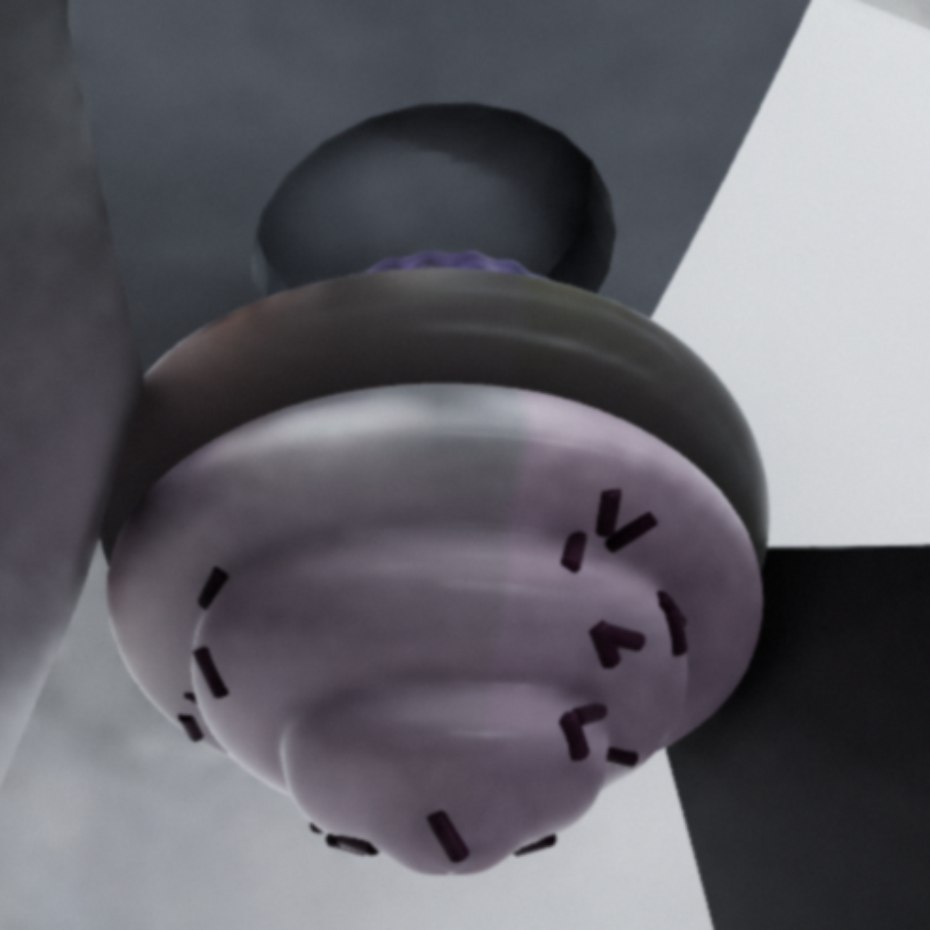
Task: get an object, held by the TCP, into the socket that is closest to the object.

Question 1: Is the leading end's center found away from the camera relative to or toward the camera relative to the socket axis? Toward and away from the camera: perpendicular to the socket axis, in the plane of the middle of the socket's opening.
toward
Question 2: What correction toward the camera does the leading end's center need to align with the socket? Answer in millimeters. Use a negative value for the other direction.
-2.9
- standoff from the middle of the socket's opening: 19.9 mm
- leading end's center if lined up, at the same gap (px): [463, 387]
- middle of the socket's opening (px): [436, 260]
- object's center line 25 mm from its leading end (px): [447, 562]
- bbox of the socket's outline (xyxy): [251, 102, 616, 391]
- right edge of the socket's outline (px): [615, 221]
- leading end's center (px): [441, 370]
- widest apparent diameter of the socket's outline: 369 px
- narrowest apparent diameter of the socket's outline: 283 px
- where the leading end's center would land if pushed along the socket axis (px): [417, 244]
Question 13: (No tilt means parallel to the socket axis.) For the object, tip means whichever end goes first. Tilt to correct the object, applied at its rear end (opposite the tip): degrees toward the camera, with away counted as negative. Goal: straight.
-7.0°
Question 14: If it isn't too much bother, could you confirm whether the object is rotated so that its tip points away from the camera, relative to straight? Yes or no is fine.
Yes
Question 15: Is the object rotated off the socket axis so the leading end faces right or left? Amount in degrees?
5.4° right
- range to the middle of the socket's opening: 12.9 cm
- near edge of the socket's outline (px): [405, 107]
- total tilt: 8.9°
